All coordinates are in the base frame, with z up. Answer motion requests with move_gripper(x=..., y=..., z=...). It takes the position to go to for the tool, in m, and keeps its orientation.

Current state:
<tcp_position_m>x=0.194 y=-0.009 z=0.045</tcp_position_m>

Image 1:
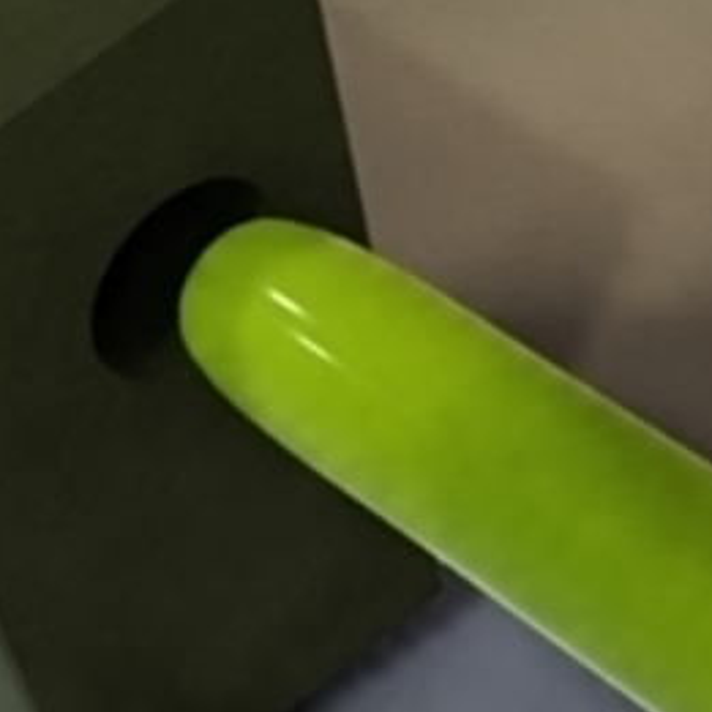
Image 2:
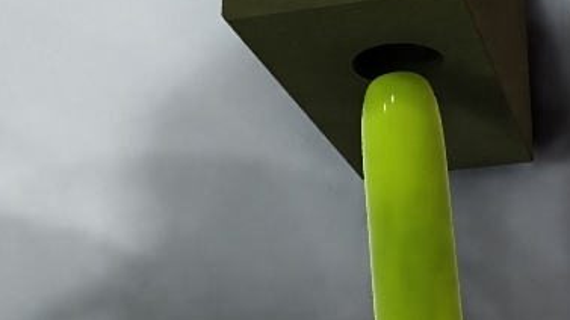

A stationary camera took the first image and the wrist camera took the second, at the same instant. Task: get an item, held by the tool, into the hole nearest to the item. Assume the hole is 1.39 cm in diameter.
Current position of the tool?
x=0.194 y=-0.009 z=0.045
